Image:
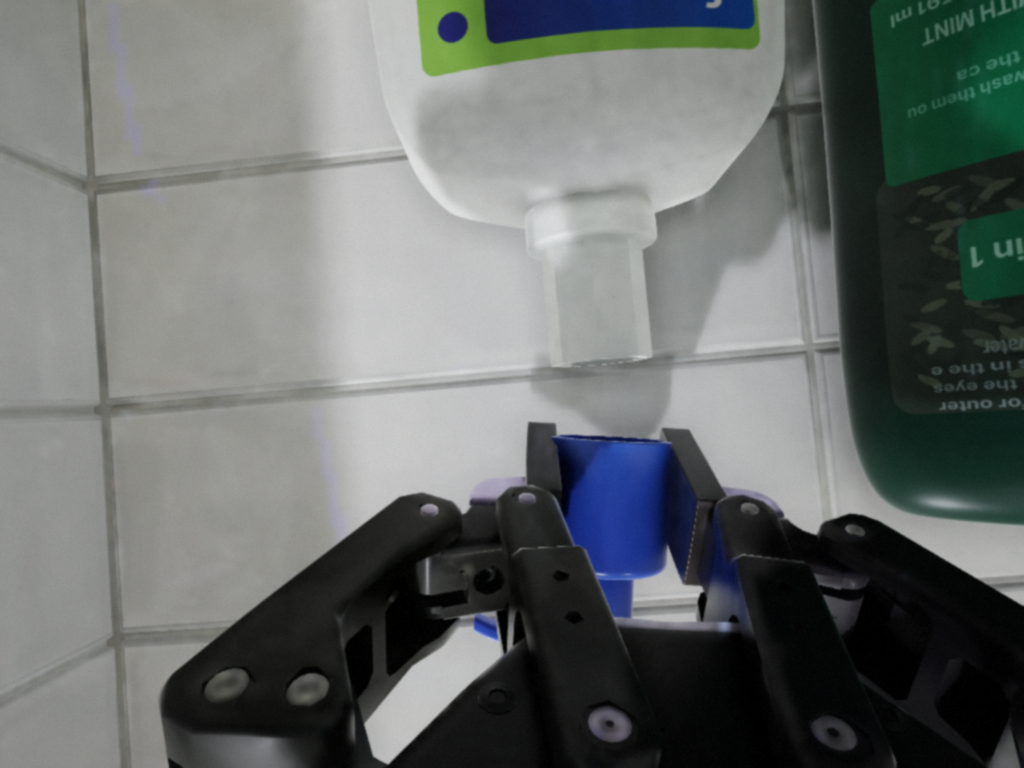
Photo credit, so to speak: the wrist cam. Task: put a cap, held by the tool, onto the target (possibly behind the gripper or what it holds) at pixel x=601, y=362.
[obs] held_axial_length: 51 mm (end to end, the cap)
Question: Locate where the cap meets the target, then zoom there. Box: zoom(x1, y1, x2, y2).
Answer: zoom(440, 210, 820, 590)
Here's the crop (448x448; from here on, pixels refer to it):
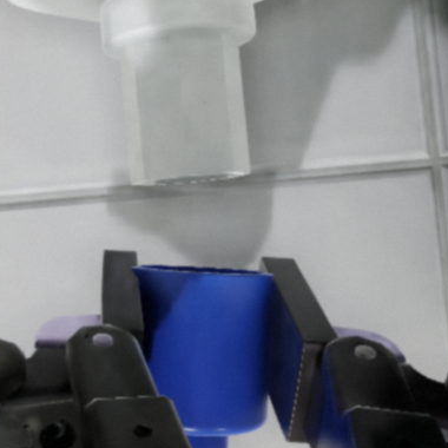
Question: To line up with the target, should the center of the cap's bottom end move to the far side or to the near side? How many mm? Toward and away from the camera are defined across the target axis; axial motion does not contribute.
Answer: Hard to tell from this view: probably between 3.0 mm to the near side and 14.0 mm to the far side. A closer look or another angle would help.
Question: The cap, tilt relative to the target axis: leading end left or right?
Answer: right
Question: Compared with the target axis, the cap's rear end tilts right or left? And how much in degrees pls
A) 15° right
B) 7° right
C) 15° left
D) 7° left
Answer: D
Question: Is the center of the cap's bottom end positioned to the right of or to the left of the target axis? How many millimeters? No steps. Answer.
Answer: 0.5 mm right
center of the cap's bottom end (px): (200, 269)
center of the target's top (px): (190, 179)
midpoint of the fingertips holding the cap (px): (192, 296)
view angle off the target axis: 86°
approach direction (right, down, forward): [-0.08, -1.00, 0.04]
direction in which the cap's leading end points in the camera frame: [0.05, -1.00, 0.03]
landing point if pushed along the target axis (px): (192, 178)
